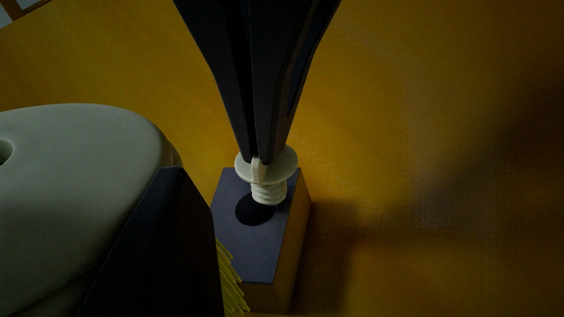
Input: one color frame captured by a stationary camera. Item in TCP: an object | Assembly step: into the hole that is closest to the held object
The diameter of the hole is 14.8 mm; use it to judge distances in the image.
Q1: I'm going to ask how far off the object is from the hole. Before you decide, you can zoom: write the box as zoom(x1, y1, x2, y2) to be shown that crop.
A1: zoom(210, 140, 340, 270)
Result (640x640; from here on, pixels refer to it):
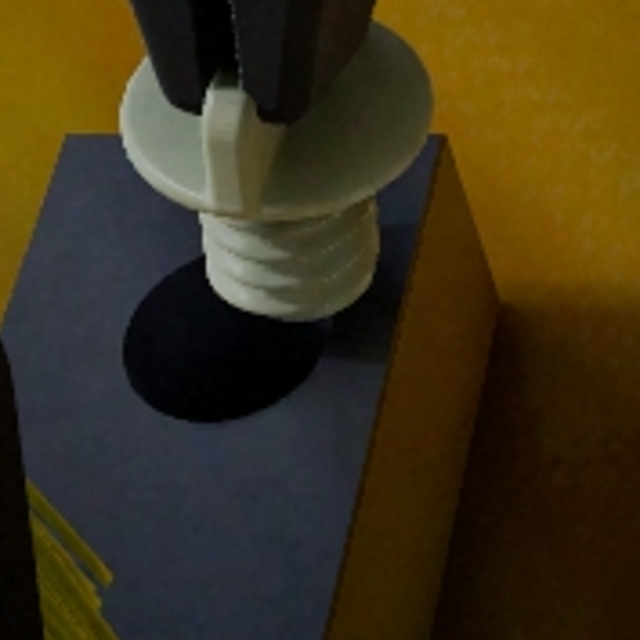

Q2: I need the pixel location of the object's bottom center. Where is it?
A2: (291, 270)

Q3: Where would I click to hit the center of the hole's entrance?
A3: (226, 333)

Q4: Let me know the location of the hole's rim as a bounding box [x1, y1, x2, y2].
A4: [122, 247, 332, 422]

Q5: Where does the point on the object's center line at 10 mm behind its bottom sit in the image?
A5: (280, 163)

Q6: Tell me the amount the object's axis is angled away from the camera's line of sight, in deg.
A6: 45

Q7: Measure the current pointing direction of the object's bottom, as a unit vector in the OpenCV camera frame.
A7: [0.06, 0.75, 0.66]

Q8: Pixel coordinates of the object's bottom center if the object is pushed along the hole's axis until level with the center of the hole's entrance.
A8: (302, 295)

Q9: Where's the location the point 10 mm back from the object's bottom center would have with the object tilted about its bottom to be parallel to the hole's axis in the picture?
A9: (254, 177)

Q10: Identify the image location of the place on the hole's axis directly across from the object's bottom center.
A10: (215, 308)

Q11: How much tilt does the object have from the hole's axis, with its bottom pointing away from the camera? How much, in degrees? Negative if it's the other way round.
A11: -2

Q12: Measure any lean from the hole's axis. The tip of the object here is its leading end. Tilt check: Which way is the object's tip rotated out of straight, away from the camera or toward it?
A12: The tip is rotated 2° toward the camera.

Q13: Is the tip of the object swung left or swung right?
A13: It's swung left.

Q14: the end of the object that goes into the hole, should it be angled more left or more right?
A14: right

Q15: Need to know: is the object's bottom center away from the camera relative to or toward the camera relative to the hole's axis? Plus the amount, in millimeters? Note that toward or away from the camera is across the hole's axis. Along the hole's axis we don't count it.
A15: 0.4 mm away
